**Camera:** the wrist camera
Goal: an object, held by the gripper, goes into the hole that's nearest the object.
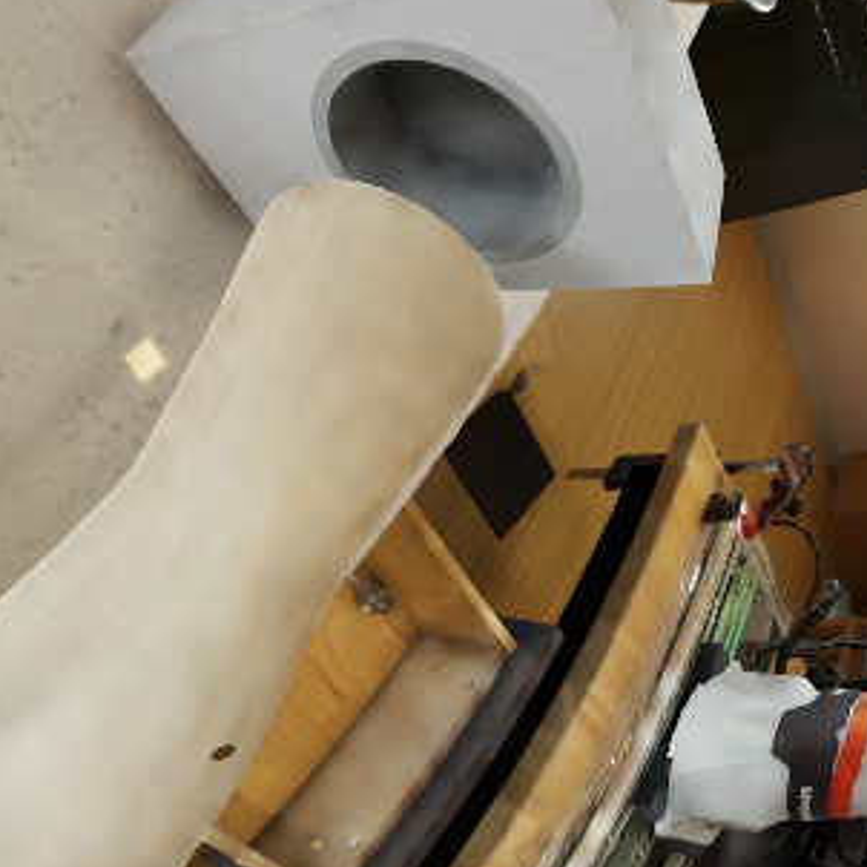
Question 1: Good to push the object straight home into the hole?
No. Tilt the object's rear end 3° to the right, pivoting on its leading end. Move the object 0.0044 m toward the viewer. Then push it straight in.

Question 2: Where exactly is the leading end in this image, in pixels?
[394, 266]

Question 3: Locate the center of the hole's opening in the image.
[442, 166]

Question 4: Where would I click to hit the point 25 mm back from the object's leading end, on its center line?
[319, 392]

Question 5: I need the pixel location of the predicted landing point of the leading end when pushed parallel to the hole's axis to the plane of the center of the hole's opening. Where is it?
[436, 180]

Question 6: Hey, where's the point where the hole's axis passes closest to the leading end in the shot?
[400, 253]

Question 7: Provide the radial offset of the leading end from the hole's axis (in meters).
0.0044
